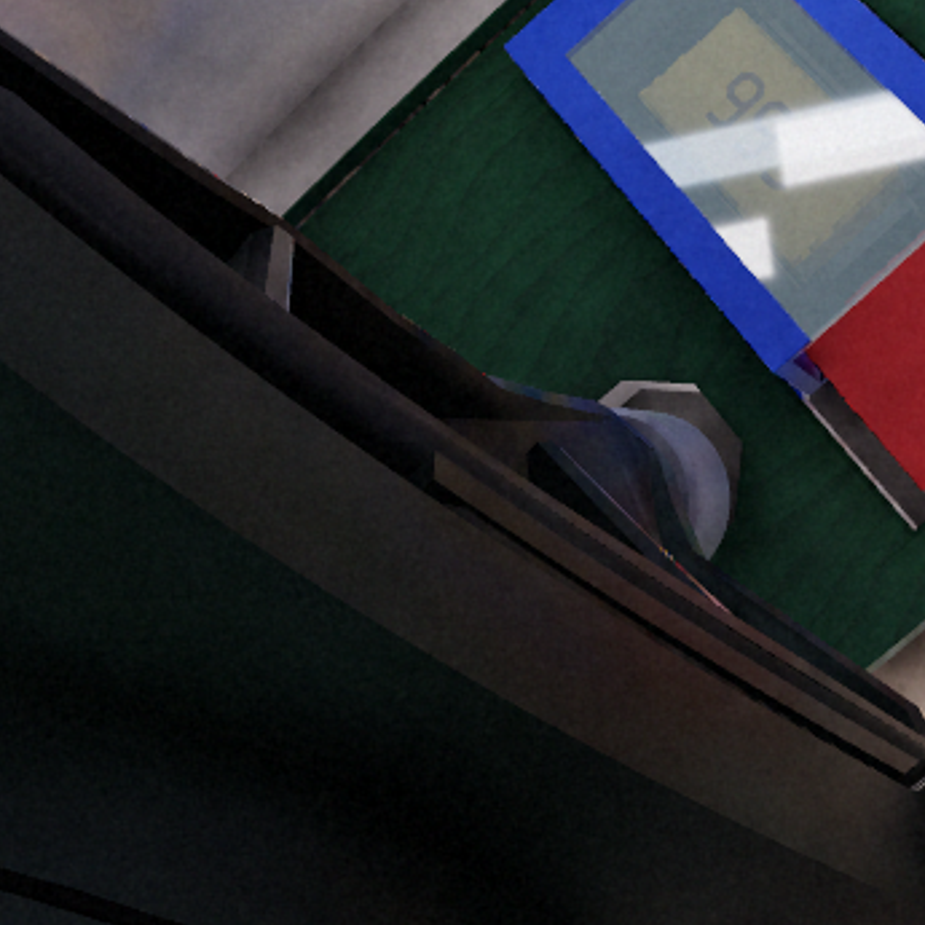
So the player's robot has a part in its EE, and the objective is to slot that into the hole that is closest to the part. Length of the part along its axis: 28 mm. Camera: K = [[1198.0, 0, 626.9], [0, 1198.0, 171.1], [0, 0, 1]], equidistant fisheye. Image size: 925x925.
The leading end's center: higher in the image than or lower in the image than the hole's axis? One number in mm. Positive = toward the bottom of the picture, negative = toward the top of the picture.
3.4

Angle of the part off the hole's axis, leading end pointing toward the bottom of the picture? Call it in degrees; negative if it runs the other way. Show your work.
Leading end at (651, 499)
10 mm back along its center line: (619, 500)
If it were straight, that would be at (626, 493)
The difference has a component of 8.0 px toward the bottom of the picture
At about 7.08 px/mm, that's 8.0 / 7.08 = 1.1 mm
Its tail end leans asin(1.1 / 10) = 6° that way, so its leading end points toward the top of the picture
Final answer: -6

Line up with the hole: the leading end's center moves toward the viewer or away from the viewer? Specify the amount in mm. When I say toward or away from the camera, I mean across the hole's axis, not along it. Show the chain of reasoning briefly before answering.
Leading end at (651, 499), hole at (644, 474)
Gap along the axis ≈ 4.3 mm
Pushed straight in, it lands at (661, 501)
Its miss has a component of 23.1 px toward the viewer
Scale that way ≈ 6.17 px/mm
Offset = 23.1 / 6.17 = 3.7 mm
Final answer: away, 3.7 mm

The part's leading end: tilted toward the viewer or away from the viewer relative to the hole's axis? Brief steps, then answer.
Leading end at (651, 499)
10 mm back along its center line: (619, 500)
If it were straight, that would be at (626, 493)
The difference has a component of 6.0 px away from the viewer
At about 6.62 px/mm, that's 6.0 / 6.62 = 0.9 mm
Its tail end leans asin(0.9 / 10) = 5° that way, so its leading end points toward the viewer
Final answer: toward
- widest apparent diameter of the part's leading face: 174 px
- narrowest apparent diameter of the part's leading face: 156 px
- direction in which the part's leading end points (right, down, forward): [0.47, 0.23, 0.85]
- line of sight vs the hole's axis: 22 deg
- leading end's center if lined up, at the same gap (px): (634, 472)
